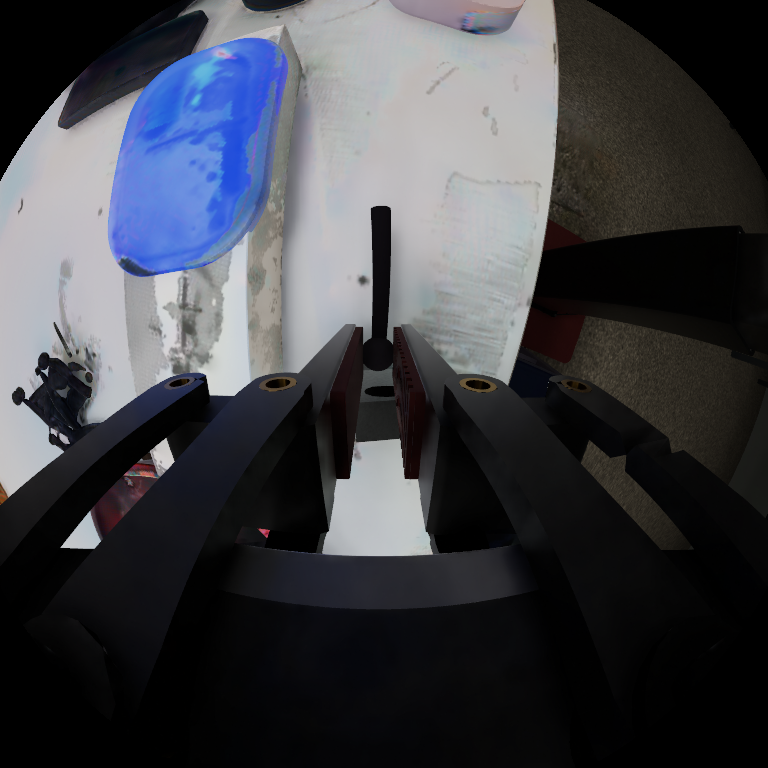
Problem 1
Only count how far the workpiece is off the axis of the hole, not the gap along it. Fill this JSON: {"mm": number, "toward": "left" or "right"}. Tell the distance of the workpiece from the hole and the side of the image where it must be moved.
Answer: {"mm": 3.4, "toward": "right"}
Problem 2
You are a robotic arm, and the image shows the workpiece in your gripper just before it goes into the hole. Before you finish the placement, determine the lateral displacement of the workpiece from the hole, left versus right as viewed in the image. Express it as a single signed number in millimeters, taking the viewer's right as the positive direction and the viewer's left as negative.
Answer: -3.4 mm
